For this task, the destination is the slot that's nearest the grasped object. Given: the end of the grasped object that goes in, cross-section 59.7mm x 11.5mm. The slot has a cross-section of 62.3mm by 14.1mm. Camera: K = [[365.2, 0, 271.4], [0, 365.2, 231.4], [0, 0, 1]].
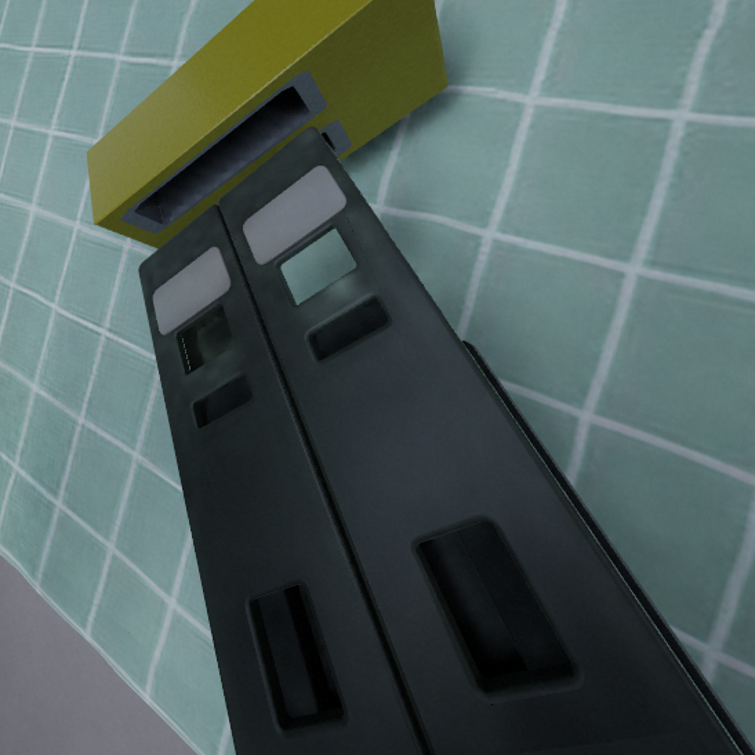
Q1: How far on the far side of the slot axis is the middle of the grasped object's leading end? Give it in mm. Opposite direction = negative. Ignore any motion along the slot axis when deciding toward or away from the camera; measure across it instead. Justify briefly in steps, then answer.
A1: Leading end at (227, 208), slot at (219, 163)
Gap along the axis ≈ 22.9 mm
Pushed straight in, it lands at (206, 149)
Its miss has a component of 18.3 px towards the camera
Scale that way ≈ 2.47 px/mm
Offset = 18.3 / 2.47 = 7.4 mm
Answer: -7.4

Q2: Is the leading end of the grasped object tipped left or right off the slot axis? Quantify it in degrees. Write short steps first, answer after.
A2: Leading end at (227, 208)
50 mm back along its center line: (307, 406)
If it were straight, that would be at (301, 409)
The difference has a component of 6.4 px right
At about 5.42 px/mm, that's 6.4 / 5.42 = 1.2 mm
Its rear end leans asin(1.2 / 50) = 1° that way, so its leading end points left
Answer: left, 1°

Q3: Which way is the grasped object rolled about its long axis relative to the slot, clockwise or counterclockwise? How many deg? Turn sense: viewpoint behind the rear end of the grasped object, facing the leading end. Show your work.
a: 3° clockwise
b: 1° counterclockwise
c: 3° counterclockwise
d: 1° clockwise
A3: Across its leading end, its midline runs from (150, 269) to (320, 133)
Matched to the slot, that would run from (147, 268) to (323, 136)
So it's rolled about 3° counterclockwise
Answer: c

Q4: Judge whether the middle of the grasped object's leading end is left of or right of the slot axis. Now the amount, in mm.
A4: left, 2.3 mm

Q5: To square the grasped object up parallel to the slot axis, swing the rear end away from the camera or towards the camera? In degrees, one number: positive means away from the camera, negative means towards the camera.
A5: 0

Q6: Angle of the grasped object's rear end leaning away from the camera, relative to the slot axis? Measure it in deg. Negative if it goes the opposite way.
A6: 0
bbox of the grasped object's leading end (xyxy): [136, 122, 329, 272]
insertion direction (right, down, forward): [-0.34, -0.78, 0.53]
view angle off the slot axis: 45°
